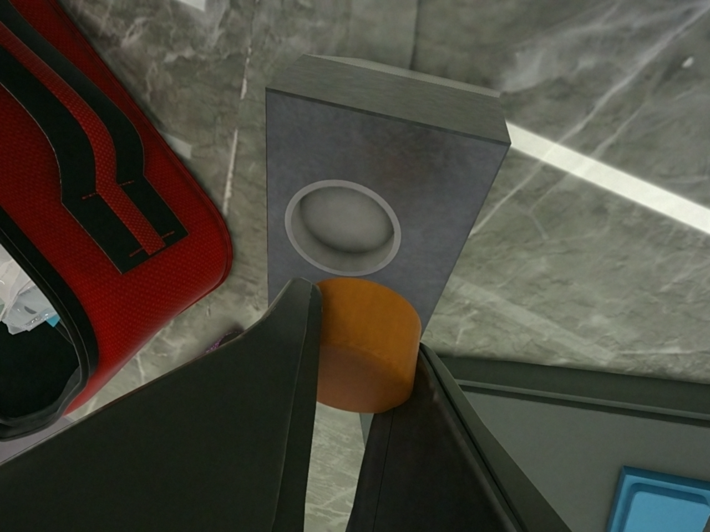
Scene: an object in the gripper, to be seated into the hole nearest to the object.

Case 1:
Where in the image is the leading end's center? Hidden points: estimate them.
[358, 321]
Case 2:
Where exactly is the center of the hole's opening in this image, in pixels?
[341, 232]
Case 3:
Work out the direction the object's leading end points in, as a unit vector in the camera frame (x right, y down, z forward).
[0.22, -0.68, 0.69]
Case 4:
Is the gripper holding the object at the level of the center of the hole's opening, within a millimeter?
no
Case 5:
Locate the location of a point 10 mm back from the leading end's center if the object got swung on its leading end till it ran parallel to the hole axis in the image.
[350, 358]
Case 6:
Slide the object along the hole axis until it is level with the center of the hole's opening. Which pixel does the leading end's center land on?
[378, 235]
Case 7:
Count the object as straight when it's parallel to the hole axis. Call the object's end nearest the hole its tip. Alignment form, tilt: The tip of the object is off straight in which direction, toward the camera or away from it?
The tip is off straight by 3° toward the camera.
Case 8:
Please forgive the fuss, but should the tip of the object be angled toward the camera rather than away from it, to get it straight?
No
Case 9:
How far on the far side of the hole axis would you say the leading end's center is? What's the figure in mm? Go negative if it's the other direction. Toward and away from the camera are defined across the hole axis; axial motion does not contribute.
-2.8
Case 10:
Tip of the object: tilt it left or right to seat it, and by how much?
Left by 2°
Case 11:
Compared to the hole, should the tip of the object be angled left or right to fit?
Left.
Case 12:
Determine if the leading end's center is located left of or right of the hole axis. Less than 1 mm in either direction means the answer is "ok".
right
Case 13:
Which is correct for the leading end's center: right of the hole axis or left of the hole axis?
right
